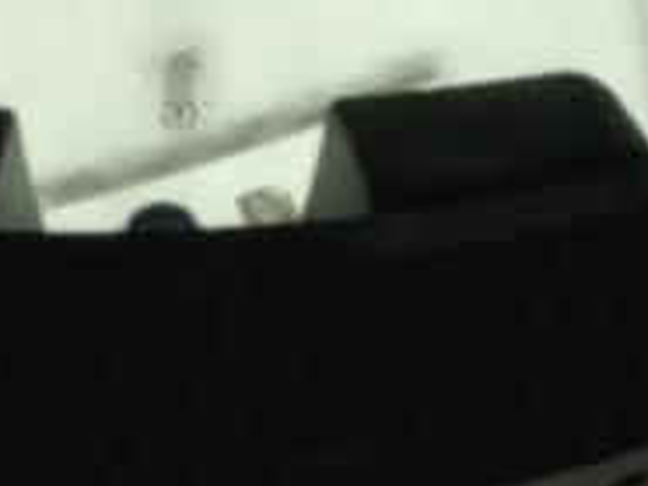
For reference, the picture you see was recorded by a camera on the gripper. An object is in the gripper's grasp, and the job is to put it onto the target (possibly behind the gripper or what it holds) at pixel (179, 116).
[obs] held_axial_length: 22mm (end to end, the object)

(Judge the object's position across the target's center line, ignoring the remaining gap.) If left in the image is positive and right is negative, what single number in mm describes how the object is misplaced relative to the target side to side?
+5.2 mm

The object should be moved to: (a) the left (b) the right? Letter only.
b

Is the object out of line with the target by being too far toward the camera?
No

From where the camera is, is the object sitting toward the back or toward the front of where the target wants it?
back
